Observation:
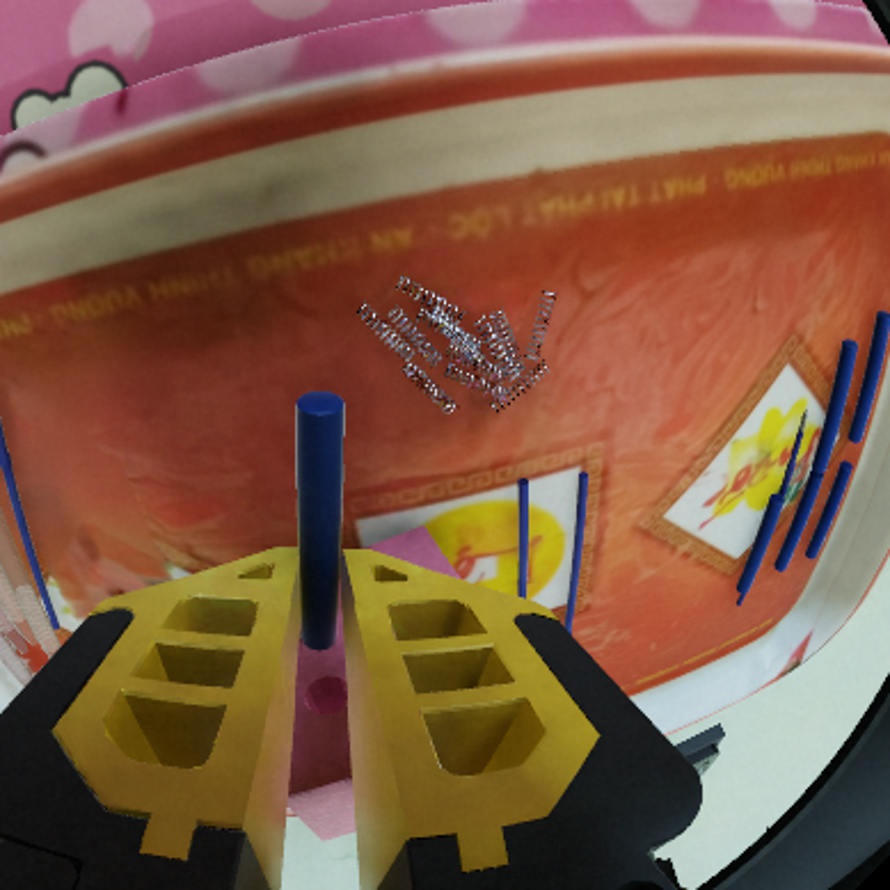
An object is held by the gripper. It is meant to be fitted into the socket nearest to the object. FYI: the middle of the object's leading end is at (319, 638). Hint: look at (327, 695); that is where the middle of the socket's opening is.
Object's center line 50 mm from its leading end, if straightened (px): (246, 434)

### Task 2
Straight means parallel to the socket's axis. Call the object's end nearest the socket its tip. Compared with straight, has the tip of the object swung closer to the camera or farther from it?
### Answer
farther

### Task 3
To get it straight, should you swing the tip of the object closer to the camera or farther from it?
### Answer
closer
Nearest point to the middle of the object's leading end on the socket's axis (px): (306, 645)

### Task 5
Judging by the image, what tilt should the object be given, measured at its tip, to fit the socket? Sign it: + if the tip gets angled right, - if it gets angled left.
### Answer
11°

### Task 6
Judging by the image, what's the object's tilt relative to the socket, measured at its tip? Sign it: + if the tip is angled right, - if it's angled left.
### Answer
-11°
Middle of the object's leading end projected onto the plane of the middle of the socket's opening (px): (339, 688)
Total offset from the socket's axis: 3.0 mm
